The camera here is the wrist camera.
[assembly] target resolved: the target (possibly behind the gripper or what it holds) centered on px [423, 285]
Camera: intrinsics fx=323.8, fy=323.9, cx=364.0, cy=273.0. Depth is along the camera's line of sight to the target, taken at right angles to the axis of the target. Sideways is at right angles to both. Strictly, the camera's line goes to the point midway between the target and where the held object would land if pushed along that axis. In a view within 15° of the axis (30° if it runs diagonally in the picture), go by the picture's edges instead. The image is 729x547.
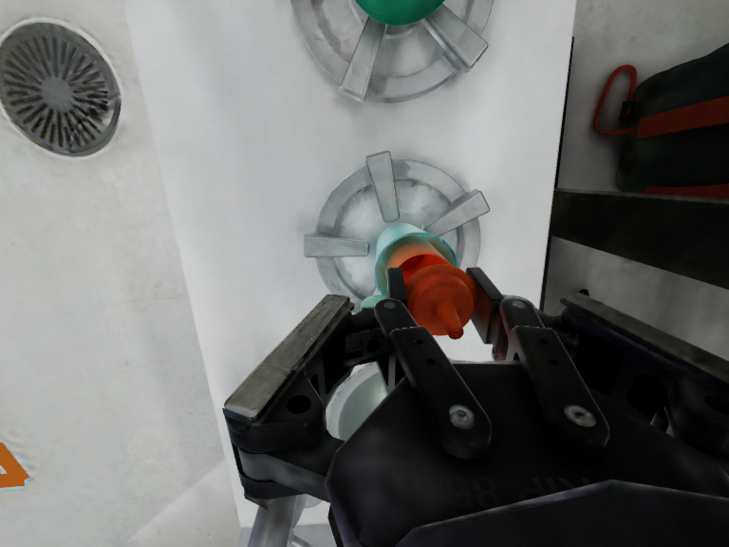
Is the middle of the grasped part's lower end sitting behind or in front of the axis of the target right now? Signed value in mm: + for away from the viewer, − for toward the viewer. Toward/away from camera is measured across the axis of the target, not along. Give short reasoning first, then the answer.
Leading end at (437, 298), target at (423, 285)
Gap along the axis ≈ 17.7 mm
Pushed straight on, it lands at (429, 286)
Its miss has a component of 3.6 px away from the viewer
Scale that way ≈ 1.76 px/mm
Offset = 3.6 / 1.76 = 2.0 mm
So: 2.0
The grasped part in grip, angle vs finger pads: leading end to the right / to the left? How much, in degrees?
left, 4 deg
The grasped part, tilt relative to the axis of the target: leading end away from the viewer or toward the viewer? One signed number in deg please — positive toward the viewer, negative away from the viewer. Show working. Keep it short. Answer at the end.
If it were straight, the grasped part would be seen about 26° from end-on
It's seen about 30° from end-on
Its tail end leans 30 - 26 = 4° away from the viewer, so its leading end points toward the viewer
So: 4
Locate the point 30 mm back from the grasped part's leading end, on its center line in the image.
(456, 333)
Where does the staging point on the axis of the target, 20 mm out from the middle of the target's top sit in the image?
(431, 299)
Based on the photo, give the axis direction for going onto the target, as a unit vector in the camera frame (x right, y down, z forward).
[-0.02, -0.30, 0.95]
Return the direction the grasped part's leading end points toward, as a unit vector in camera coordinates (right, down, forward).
[-0.04, -0.38, 0.93]
